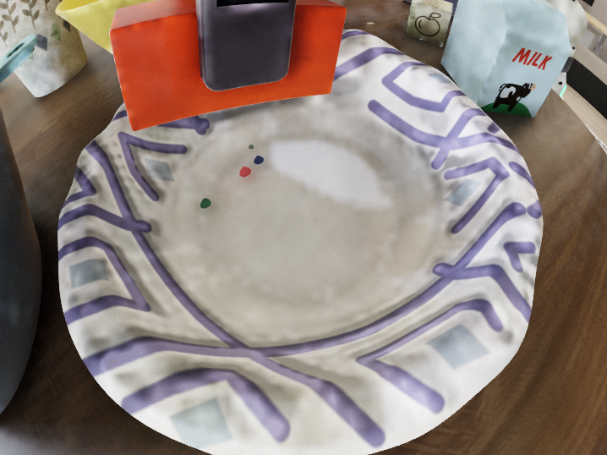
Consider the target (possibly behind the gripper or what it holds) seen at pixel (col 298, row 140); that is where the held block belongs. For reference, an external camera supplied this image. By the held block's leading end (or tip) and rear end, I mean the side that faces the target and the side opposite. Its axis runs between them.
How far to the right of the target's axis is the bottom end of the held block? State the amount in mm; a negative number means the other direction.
-19.0

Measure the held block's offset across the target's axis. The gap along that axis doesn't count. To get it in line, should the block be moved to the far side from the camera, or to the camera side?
To the camera side, 20.6 mm.

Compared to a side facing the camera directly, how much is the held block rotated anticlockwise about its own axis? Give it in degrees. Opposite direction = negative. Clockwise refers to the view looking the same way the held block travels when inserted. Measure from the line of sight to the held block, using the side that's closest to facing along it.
14

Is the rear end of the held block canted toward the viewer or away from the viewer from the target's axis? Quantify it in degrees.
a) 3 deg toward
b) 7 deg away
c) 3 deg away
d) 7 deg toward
b

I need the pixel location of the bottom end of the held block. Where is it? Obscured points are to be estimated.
[225, 86]

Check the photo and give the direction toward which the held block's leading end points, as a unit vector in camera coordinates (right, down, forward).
[-0.09, 0.57, 0.82]

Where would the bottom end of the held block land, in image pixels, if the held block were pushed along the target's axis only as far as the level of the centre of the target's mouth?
[229, 106]

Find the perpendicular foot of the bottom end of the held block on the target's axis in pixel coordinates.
[297, 117]

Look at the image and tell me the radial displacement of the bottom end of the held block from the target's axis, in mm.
28.0
